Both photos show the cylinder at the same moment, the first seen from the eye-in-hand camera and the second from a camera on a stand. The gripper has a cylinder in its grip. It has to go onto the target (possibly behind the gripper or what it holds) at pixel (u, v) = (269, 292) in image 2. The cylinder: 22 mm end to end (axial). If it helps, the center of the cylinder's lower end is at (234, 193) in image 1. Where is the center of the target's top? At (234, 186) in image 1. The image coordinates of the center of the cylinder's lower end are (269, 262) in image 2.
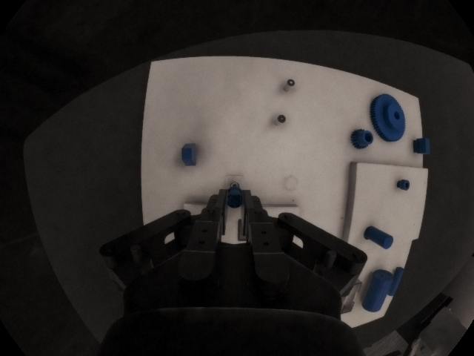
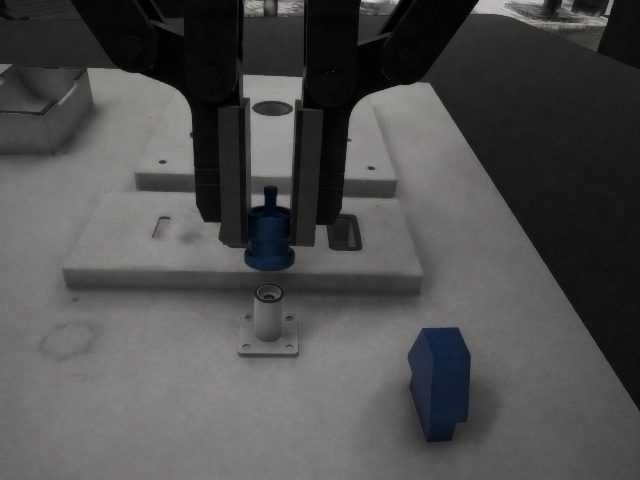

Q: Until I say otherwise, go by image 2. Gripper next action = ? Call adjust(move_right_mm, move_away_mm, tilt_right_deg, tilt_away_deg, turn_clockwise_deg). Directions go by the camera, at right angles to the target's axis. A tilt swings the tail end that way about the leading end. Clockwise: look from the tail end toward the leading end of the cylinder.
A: adjust(0.0, -5.7, 0, -14, 0)
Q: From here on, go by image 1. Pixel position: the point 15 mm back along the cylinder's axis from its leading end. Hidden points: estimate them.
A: (234, 201)
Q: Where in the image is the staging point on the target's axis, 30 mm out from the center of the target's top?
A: (234, 191)
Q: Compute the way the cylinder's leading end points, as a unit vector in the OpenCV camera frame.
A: [0.00, -0.32, 0.95]
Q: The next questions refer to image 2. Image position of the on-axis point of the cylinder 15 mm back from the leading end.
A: (270, 212)
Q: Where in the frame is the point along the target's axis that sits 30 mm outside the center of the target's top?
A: (270, 200)
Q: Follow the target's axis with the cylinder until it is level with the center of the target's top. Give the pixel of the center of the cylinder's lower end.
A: (269, 279)
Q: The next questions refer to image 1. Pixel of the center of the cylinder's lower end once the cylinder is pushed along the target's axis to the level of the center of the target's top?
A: (234, 192)
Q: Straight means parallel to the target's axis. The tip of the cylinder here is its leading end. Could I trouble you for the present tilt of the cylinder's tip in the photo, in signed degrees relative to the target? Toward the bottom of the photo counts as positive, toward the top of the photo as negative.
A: -14°
